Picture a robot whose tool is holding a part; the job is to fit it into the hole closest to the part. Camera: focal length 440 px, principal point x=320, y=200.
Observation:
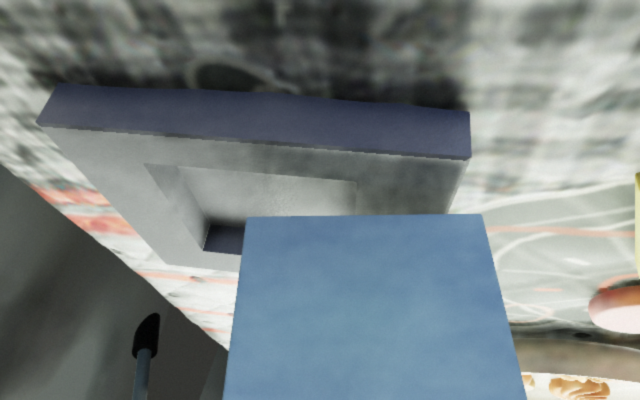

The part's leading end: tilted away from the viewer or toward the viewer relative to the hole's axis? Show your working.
If it were straight, the part would be seen about 69° from end-on
It's seen about 63° from end-on
Its tail end leans 69 - 63 = 6° toward the viewer, so its leading end points away from the viewer
=> away
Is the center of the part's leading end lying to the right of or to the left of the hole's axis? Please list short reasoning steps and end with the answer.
Leading end at x=359, y=269, hole at x=264, y=223
Gap along the axis ≈ 13.1 mm
Pushed straight in, it lands at x=362, y=231
Its miss has a component of 98.8 px to the right
Scale that way ≈ 3.05 px/mm
Offset = 98.8 / 3.05 = 32.4 mm
=> right
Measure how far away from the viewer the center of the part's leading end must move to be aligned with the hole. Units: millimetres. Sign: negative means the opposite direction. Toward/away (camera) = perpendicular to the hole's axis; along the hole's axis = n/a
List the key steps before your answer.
Leading end at x=359, y=269, hole at x=264, y=223
Gap along the axis ≈ 13.1 mm
Pushed straight in, it lands at x=362, y=231
Its miss has a component of 7.8 px toward the viewer
Scale that way ≈ 1.34 px/mm
Offset = 7.8 / 1.34 = 5.8 mm
=> 5.8
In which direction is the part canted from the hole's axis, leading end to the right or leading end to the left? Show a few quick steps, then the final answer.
Leading end at x=359, y=269
30 mm back along its center line: x=363, y=370
If it were straight, that would be at x=349, y=371
The difference has a component of 12.3 px to the right
At about 3.69 px/mm, that's 12.3 / 3.69 = 3.3 mm
Its tail end leans asin(3.3 / 30) = 6° that way, so its leading end points to the left
=> left
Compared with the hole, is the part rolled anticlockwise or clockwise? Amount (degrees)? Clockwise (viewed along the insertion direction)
0°
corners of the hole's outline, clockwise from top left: x=142, y=162, x=356, y=181, x=352, y=267, x=202, y=251
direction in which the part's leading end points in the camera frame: [0.01, -0.81, 0.59]
